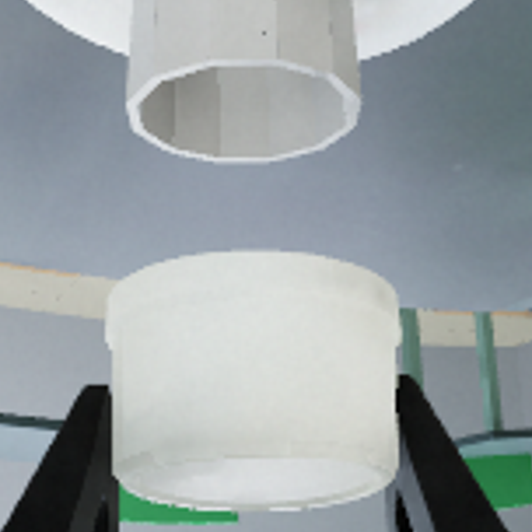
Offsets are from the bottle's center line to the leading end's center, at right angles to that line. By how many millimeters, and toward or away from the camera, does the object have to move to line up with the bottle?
12.8 mm toward the camera.

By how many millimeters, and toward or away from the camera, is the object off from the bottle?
12.8 mm away from the camera.

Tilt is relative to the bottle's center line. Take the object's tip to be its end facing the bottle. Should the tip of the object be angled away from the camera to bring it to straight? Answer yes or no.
no

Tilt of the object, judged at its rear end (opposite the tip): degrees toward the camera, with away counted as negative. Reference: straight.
10°

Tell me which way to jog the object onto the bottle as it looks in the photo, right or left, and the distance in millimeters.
Left, 0.8 millimeters

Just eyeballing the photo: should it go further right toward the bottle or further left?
It should go further left.

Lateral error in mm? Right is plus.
0.8 mm
